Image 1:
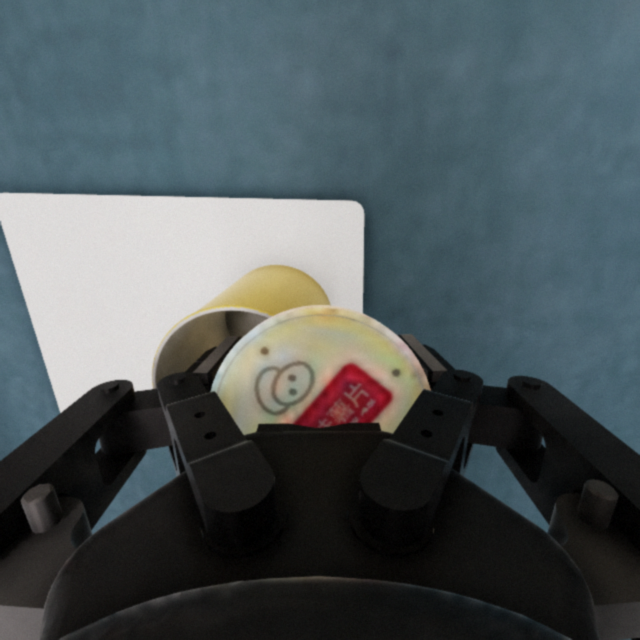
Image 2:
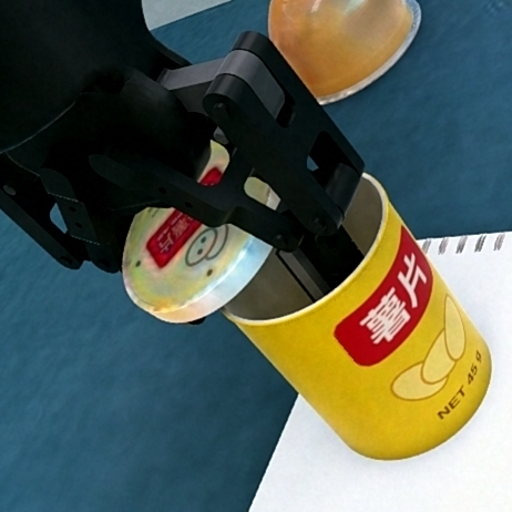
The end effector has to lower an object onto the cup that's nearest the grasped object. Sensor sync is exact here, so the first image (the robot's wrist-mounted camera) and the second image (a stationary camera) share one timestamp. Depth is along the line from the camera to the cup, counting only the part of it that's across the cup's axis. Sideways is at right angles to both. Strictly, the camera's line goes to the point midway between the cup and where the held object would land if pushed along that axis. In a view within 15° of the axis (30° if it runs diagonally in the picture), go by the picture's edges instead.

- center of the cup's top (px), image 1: [239, 392]
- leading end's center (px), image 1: [320, 409]
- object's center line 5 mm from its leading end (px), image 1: [320, 415]
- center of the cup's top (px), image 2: [295, 243]
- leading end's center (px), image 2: [210, 230]
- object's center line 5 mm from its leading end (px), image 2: [200, 223]
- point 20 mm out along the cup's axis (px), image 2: [264, 203]
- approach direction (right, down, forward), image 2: [0.56, 0.60, 0.57]
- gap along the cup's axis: 11 mm
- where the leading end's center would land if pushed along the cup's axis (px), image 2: [227, 249]
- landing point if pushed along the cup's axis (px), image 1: [322, 392]
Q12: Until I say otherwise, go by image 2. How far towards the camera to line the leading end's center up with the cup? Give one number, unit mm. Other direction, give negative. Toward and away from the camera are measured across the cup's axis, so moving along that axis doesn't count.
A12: 24
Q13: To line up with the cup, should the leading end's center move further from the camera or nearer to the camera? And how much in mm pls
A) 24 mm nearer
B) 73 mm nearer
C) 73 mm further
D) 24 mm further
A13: A
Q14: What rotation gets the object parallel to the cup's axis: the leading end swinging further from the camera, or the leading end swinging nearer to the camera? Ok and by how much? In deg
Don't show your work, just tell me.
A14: nearer, 4 deg
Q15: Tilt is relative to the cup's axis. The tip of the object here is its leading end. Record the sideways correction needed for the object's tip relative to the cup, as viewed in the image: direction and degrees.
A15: Left, 12°
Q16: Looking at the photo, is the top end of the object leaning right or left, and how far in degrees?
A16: Left, 12°
